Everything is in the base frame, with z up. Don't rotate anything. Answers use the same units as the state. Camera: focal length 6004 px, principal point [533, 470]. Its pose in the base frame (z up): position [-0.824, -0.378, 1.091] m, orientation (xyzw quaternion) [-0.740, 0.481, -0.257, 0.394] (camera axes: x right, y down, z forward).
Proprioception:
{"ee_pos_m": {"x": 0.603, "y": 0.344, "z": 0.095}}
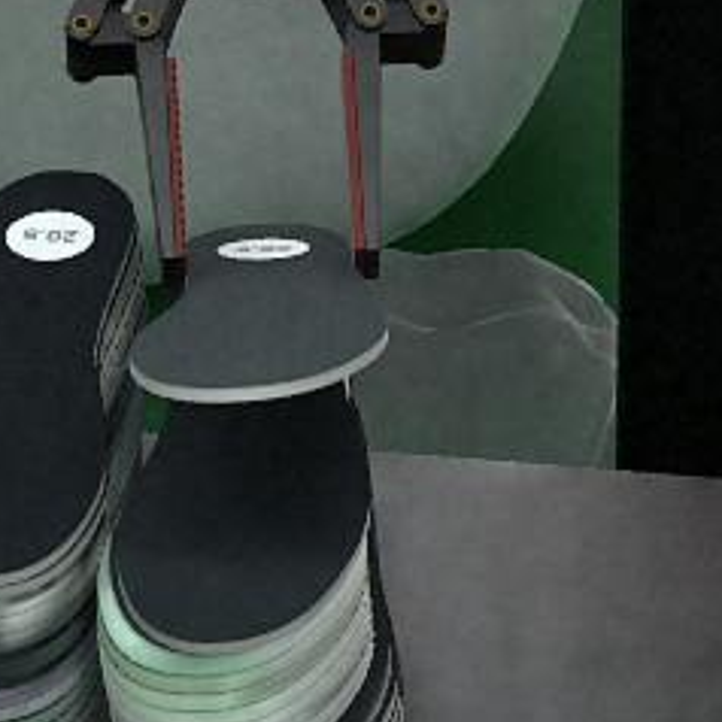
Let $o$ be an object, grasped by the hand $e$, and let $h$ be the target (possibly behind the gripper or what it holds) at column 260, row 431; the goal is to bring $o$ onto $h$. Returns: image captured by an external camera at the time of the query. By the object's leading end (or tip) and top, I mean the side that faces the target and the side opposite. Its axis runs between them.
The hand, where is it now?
{"x": 0.603, "y": 0.344, "z": 0.095}
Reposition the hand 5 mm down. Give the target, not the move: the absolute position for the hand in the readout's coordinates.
{"x": 0.603, "y": 0.344, "z": 0.090}
